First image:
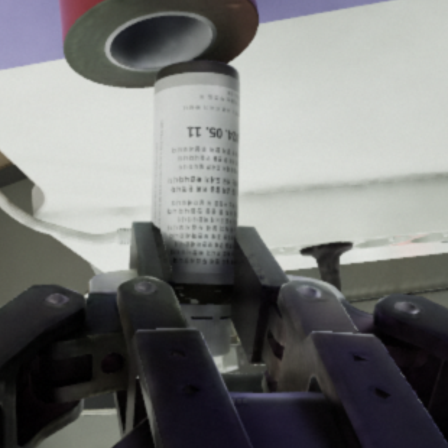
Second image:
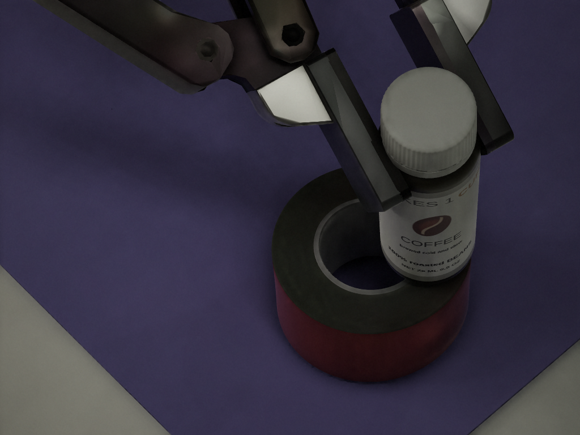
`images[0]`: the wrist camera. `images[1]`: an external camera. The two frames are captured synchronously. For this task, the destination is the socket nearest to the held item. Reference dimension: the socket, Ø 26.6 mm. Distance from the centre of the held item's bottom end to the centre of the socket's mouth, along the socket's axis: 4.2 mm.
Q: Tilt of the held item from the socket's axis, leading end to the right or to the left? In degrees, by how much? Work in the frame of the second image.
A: Right, 1°
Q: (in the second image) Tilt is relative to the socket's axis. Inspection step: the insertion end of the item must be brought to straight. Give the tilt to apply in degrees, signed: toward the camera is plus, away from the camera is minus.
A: 11°
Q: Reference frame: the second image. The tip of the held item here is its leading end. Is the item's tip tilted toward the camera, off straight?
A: No.
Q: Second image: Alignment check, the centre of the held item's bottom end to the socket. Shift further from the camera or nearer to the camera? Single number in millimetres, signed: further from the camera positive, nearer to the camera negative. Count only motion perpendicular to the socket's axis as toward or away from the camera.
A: 2.2
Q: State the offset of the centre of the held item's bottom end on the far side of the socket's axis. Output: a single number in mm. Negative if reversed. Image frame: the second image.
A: -2.2
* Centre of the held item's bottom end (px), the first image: (197, 72)
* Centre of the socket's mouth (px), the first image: (160, 44)
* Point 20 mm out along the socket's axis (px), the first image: (168, 114)
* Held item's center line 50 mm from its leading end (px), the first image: (193, 250)
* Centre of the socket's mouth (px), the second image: (371, 244)
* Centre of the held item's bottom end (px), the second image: (427, 242)
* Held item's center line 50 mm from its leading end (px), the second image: (428, 161)
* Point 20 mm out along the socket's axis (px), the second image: (370, 200)
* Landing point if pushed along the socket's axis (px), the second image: (427, 251)
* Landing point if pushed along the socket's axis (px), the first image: (195, 59)
